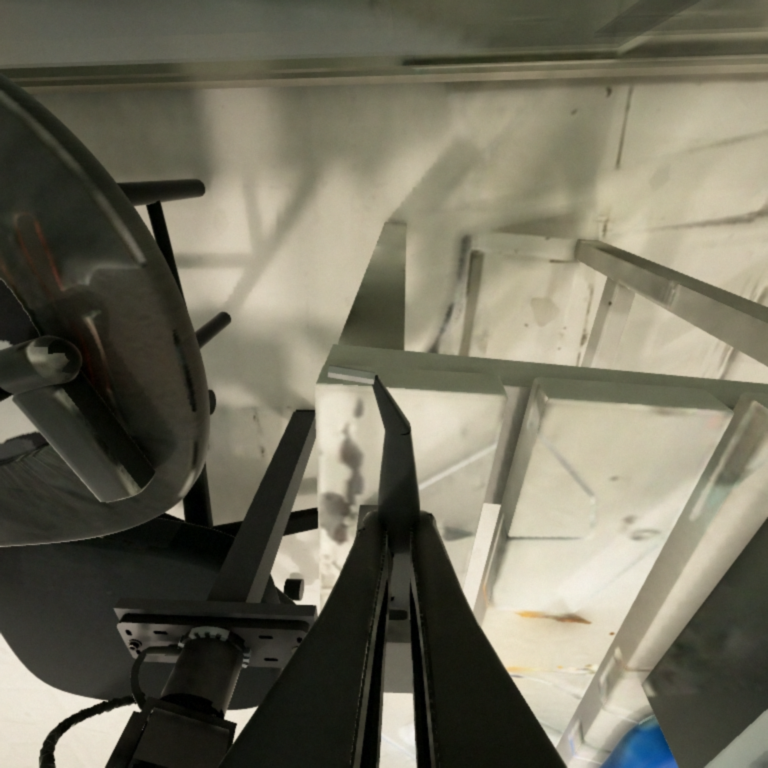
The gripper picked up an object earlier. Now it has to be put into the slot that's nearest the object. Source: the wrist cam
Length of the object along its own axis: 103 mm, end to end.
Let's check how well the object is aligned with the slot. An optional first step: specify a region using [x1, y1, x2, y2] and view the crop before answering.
[330, 500, 480, 650]
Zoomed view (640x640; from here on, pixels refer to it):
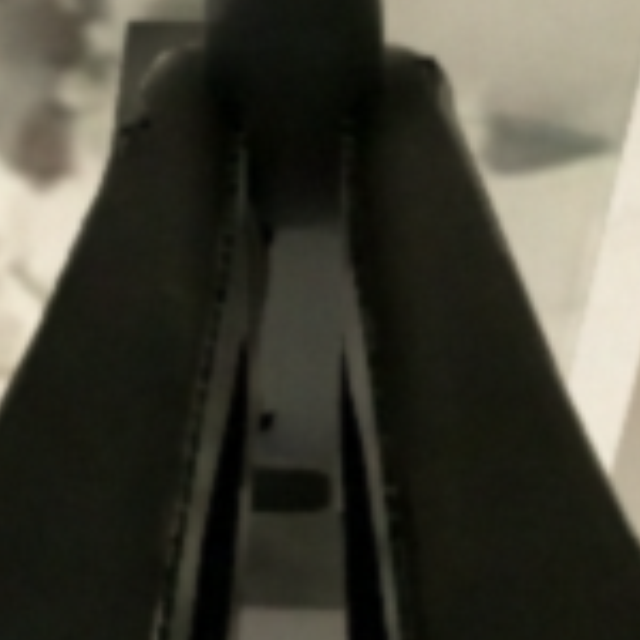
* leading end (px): x=298, y=443
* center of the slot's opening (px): x=267, y=489
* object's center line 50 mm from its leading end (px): x=290, y=138
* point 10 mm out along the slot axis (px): x=265, y=403
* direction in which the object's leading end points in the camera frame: [0.04, 0.71, 0.70]
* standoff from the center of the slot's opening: 2.8 mm
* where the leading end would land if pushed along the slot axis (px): x=298, y=466
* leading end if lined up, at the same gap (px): x=266, y=466
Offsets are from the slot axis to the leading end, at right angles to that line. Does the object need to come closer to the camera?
Yes.
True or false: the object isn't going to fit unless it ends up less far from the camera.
True
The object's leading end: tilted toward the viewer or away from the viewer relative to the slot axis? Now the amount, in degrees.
away, 17 degrees
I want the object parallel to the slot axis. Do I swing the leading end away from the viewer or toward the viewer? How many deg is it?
toward, 17 degrees
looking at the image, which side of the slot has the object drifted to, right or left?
right
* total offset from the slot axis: 3.0 mm
